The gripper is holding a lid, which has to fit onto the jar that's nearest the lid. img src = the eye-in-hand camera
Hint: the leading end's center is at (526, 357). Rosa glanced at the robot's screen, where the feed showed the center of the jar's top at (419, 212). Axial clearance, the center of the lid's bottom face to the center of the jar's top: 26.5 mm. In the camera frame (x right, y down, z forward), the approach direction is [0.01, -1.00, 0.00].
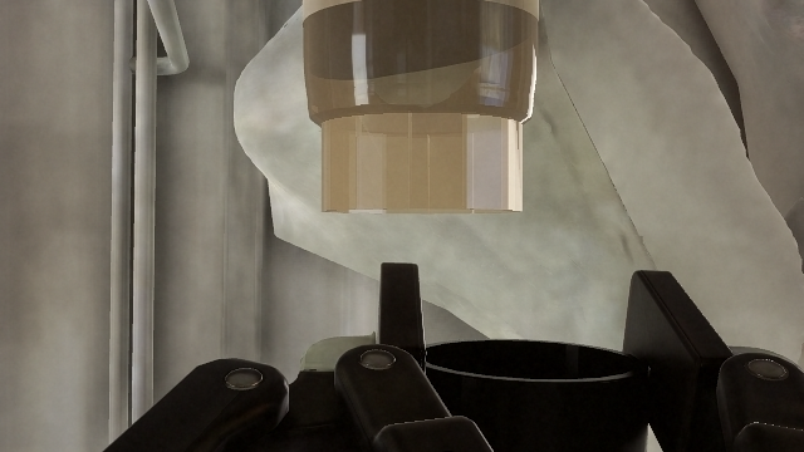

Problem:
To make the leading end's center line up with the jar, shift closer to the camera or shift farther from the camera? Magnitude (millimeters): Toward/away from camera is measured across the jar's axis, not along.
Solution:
Hard to tell from this view: somewhere between 6.0 mm closer and 10.0 mm farther. I'd look again from closer, or from another side.
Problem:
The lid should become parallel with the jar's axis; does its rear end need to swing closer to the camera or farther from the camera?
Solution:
Closer
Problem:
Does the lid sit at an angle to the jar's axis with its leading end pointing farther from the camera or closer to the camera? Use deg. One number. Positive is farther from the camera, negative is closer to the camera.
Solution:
-2
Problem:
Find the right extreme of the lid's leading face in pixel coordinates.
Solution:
(647, 362)
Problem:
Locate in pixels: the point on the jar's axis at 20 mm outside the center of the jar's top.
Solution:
(418, 318)
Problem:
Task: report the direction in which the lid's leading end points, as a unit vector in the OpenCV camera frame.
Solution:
[0.02, -1.00, -0.03]
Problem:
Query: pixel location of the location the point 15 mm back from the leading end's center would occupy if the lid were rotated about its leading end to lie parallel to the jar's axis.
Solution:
(525, 439)
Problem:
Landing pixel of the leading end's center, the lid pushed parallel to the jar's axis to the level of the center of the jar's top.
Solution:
(527, 213)
